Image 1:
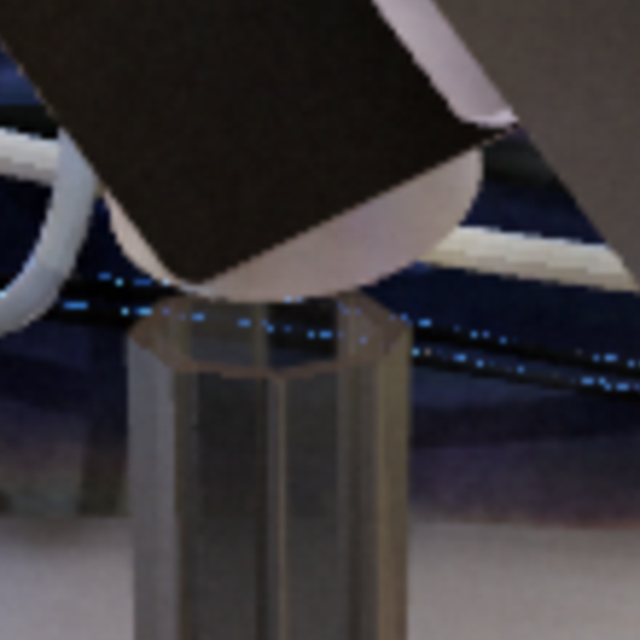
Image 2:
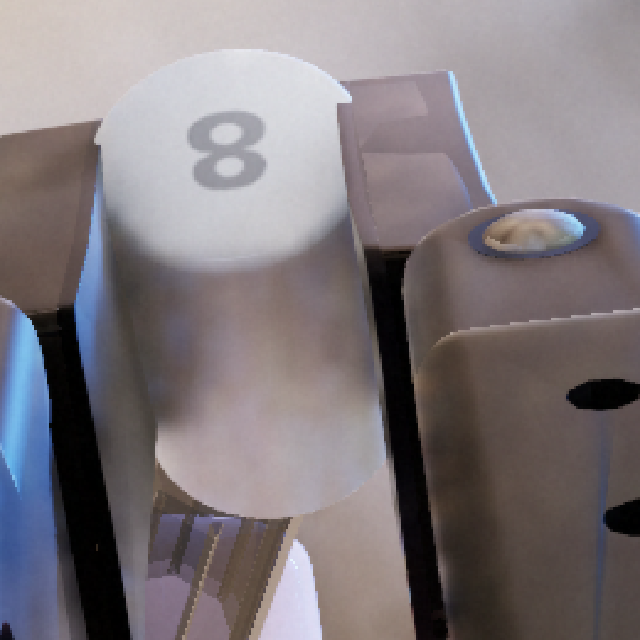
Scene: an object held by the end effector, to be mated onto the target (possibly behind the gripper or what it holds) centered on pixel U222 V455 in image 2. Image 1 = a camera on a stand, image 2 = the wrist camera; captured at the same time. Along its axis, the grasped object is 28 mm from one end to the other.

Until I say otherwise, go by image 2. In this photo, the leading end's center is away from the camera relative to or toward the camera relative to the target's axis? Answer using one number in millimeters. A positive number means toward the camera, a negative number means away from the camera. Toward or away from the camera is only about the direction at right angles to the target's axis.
-1
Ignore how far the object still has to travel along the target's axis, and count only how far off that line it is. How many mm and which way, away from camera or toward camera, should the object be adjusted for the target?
1 mm toward the camera.
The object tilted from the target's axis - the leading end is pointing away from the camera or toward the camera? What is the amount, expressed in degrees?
7° away
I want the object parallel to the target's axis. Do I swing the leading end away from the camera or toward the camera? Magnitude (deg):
7° toward
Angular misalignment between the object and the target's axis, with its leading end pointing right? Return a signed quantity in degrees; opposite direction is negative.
16
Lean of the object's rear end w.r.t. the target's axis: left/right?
Left
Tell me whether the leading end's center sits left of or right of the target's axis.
Right
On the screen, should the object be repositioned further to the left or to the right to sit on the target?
It should be repositioned further to the left.
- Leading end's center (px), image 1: (296, 193)
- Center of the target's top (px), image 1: (268, 328)
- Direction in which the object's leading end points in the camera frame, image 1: [0.14, 0.77, 0.63]
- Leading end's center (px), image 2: (275, 404)
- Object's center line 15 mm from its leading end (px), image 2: (250, 273)
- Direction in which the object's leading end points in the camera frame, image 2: [0.13, 0.70, 0.71]
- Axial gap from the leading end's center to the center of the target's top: 6 mm
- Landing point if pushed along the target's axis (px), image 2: (258, 456)
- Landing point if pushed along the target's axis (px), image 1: (296, 312)
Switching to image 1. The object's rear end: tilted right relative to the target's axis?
No
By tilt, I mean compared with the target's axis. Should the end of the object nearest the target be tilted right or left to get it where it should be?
left
